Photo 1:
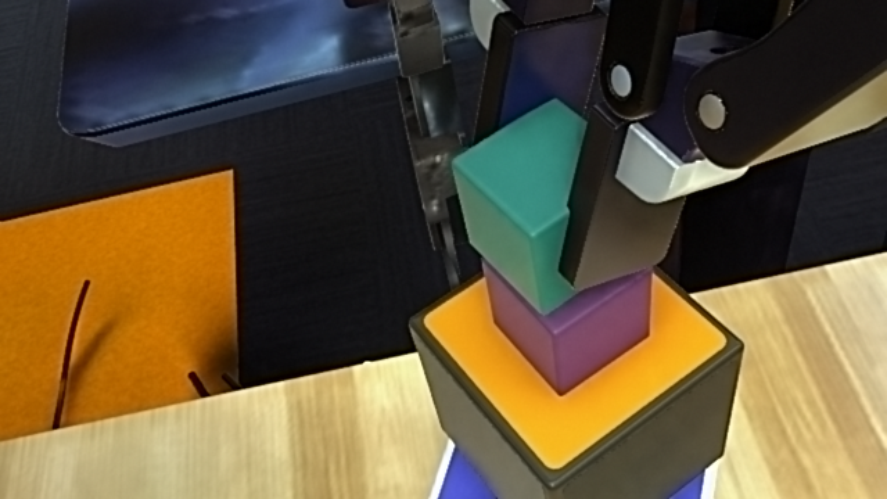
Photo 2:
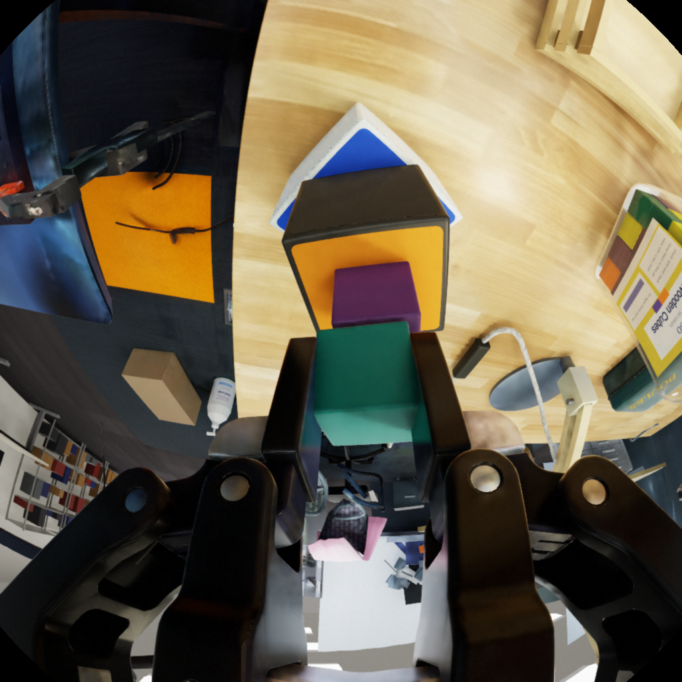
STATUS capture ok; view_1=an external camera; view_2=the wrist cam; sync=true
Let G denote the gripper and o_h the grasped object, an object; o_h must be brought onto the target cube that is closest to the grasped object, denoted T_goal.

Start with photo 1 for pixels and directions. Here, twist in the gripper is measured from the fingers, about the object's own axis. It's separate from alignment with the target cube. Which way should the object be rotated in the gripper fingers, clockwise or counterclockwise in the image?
Clockwise
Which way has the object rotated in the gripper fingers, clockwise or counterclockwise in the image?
Counterclockwise
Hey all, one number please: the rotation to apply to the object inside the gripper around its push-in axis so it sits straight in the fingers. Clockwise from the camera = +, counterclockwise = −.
5.8°
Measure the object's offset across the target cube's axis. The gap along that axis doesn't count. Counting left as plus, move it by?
-2 mm
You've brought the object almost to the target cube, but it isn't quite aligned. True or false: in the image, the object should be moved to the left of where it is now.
False
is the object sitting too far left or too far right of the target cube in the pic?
too far left
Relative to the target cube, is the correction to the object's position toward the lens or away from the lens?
Toward the lens
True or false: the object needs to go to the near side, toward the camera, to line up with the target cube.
True
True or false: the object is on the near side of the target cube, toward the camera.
False
